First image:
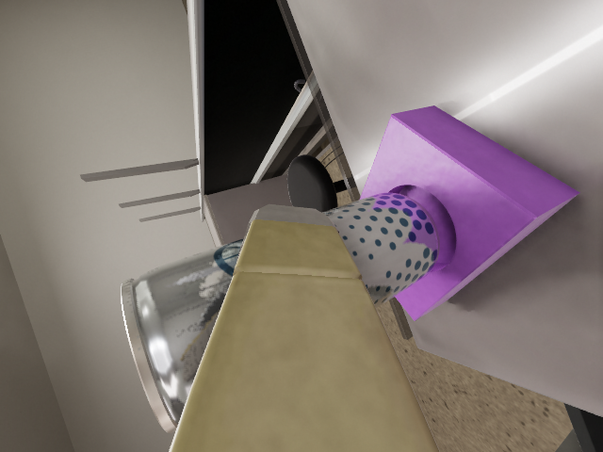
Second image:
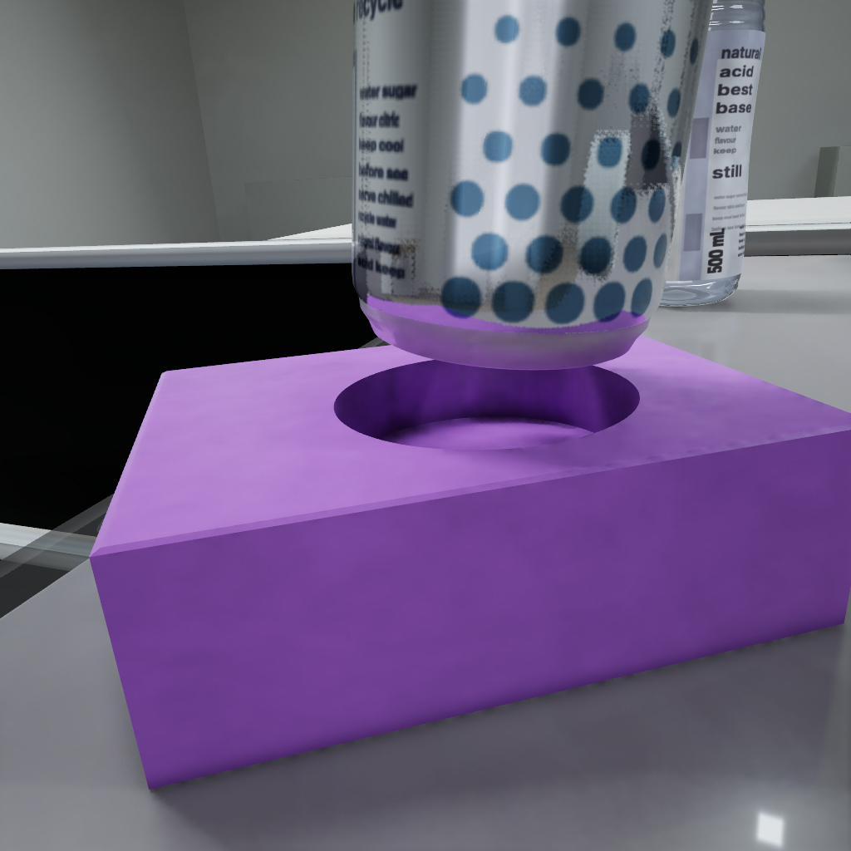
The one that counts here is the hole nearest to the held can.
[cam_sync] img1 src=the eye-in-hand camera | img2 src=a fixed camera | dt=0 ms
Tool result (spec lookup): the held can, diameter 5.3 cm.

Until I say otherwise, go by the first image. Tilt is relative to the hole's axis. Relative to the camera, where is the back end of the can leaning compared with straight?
Toward the camera
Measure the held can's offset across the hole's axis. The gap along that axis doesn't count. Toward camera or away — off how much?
3.2 mm toward the camera.
